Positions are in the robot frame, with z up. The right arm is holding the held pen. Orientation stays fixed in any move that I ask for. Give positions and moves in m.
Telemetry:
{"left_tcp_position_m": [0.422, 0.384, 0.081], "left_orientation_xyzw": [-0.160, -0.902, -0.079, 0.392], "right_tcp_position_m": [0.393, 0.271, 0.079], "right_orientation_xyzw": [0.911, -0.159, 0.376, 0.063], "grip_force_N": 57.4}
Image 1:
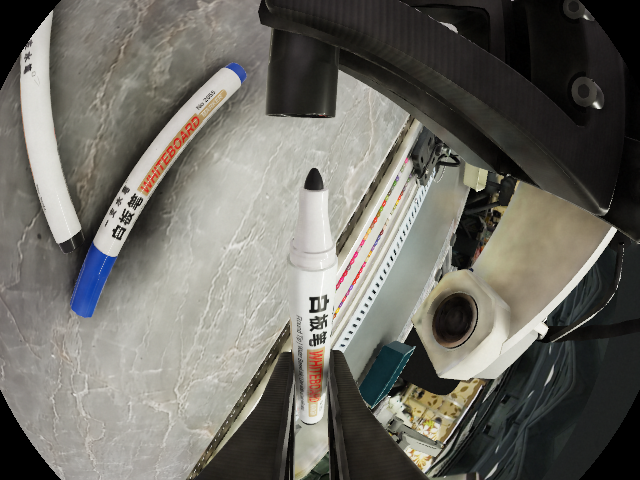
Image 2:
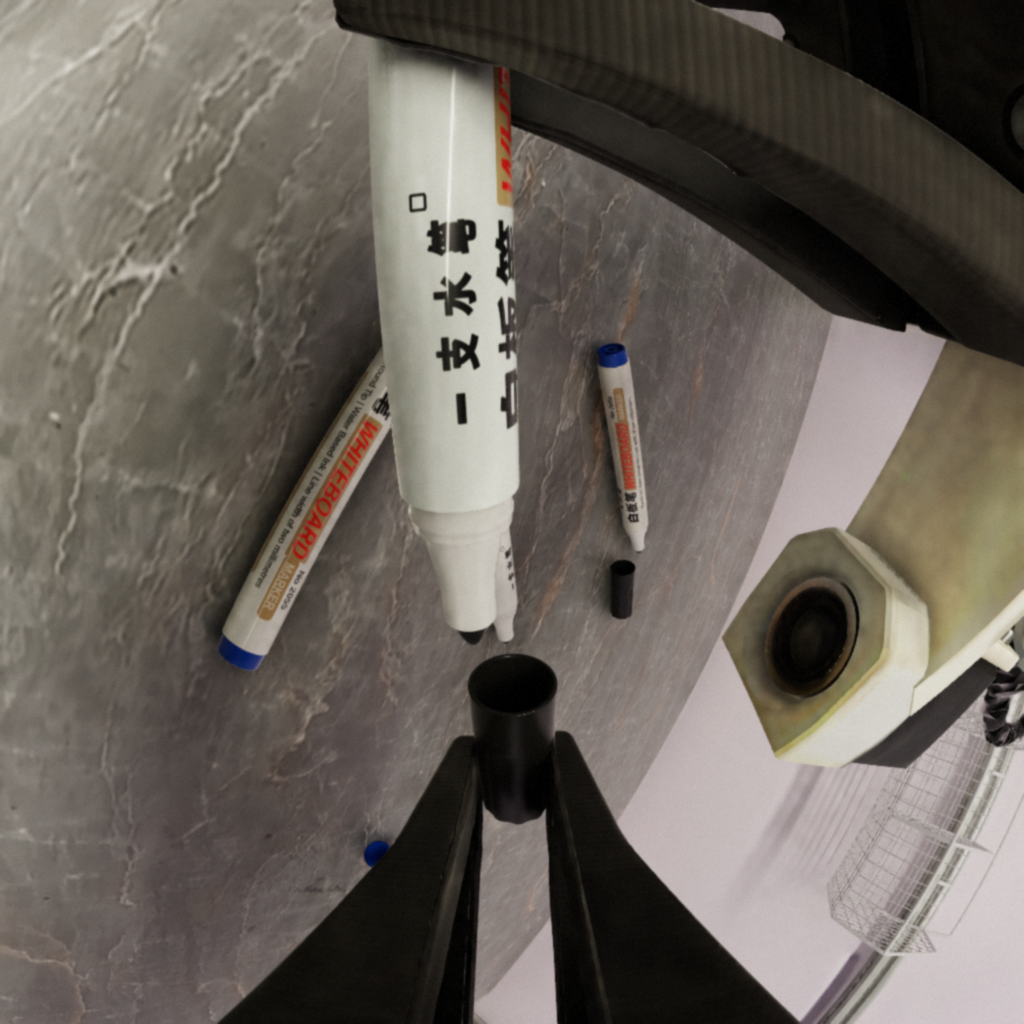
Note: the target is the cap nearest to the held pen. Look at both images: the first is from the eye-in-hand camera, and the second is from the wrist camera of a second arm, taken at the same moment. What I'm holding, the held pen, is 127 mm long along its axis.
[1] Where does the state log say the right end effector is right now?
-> [0.393, 0.271, 0.079]
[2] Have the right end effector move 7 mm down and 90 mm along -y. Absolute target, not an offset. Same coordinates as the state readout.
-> [0.393, 0.181, 0.072]
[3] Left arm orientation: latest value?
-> [-0.160, -0.902, -0.079, 0.392]
